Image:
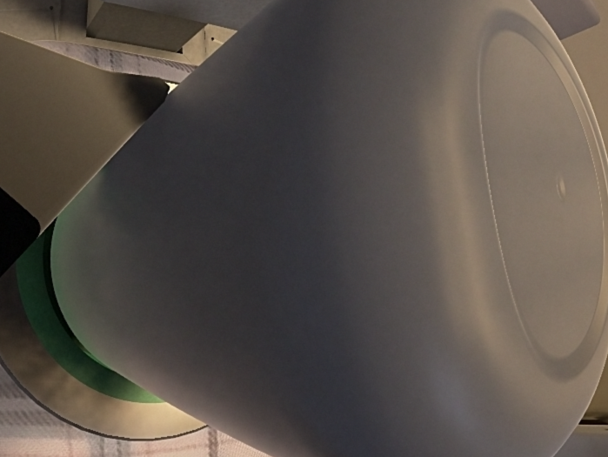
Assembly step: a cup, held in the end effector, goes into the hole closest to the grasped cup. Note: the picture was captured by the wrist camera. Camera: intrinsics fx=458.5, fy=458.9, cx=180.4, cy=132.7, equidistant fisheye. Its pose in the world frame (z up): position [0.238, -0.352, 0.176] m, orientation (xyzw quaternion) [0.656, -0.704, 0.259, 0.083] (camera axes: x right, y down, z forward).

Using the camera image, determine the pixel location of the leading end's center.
[178, 259]
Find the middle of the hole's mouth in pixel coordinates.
[167, 258]
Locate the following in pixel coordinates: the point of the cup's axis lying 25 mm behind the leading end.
[220, 254]
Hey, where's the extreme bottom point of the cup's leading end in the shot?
[185, 383]
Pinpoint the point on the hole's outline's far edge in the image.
[266, 253]
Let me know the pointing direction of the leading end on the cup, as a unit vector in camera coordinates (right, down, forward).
[-0.40, 0.29, 0.87]
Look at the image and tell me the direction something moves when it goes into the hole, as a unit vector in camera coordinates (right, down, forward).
[-0.46, 0.26, 0.85]
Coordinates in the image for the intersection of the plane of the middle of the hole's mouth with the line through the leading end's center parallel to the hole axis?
[164, 259]
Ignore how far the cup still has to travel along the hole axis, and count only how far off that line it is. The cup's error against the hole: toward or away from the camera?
Toward
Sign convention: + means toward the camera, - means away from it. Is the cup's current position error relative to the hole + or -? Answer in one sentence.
The error is +.
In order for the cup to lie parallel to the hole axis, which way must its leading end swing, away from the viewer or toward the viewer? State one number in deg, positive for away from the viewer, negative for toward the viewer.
-4
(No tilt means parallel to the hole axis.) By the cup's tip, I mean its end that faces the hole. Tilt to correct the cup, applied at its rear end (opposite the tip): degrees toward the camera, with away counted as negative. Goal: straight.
-4°
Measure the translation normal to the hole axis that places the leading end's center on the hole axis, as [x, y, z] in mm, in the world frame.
[0.4, -0.8, 0.0]
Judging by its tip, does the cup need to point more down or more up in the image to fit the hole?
up
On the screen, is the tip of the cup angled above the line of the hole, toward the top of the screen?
No
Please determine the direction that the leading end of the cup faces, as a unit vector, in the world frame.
[-0.04, -0.06, -1.00]
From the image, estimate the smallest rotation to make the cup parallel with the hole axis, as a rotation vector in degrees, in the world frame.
[3, -2, 0]
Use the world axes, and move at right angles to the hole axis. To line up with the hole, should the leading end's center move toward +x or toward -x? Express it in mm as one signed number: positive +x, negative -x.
0.4
